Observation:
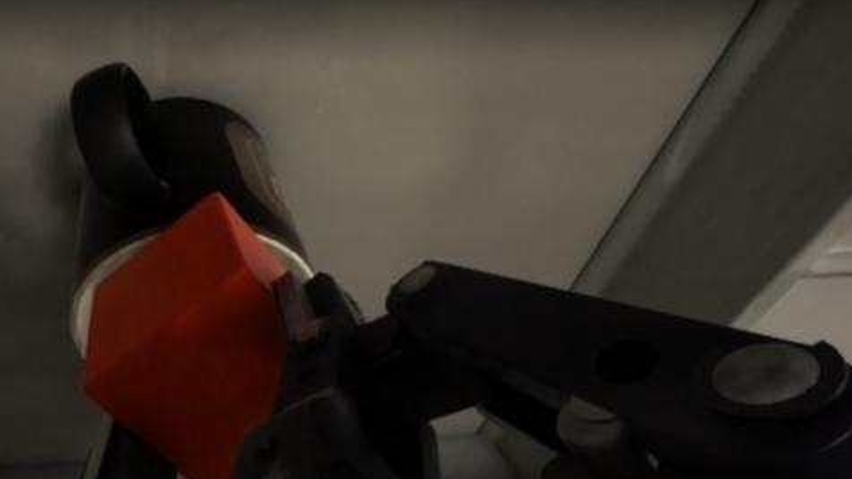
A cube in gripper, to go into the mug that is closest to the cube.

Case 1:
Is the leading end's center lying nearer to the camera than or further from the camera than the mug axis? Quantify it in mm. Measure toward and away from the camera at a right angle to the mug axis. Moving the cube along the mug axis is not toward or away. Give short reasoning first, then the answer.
Leading end at [204, 292], mug at [196, 323]
Gap along the axis ≈ 12.7 mm
Pushed straight in, it lands at [199, 264]
Its miss has a component of 57.2 px nearer to the camera
Scale that way ≈ 2.0 px/mm
Offset = 57.2 / 2.0 = 28.6 mm
So: nearer, 28.6 mm

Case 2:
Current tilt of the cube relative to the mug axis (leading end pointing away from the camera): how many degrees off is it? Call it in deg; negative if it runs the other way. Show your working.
If it were straight, the cube would be seen about 46° from end-on
It's seen about 30° from end-on
Its back end leans 46 - 30 = 16° nearer to the camera, so its leading end points further from the camera
So: +16

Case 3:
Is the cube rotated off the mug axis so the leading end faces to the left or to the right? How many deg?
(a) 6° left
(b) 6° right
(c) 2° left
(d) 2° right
c

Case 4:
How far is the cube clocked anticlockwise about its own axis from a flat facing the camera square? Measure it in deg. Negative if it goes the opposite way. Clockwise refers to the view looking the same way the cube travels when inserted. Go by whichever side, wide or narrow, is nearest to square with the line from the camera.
+27
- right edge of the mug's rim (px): [314, 306]
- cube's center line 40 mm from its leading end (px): [222, 371]
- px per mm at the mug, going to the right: 2.8
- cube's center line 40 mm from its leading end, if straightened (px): [220, 402]
